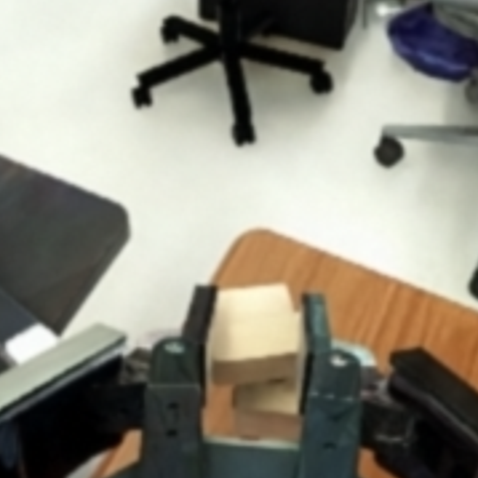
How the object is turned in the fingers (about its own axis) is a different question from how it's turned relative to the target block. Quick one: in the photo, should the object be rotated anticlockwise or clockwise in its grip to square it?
It should be rotated clockwise in its grip.

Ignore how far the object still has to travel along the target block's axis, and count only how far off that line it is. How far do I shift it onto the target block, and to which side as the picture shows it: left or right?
11 mm to the right

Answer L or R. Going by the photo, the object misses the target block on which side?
L

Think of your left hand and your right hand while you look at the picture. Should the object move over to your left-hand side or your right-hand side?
It should move over to the right-hand side.

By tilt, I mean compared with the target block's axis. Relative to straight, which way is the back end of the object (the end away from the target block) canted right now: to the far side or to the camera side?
Far side

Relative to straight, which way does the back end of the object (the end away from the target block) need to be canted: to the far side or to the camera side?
Camera side

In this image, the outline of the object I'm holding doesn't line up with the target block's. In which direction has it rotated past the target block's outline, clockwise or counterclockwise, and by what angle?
Counterclockwise, 15°.

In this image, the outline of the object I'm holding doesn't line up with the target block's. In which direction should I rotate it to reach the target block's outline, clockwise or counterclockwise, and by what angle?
Clockwise, 15°.

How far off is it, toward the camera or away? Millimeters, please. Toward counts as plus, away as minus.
-3 mm

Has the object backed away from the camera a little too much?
Yes
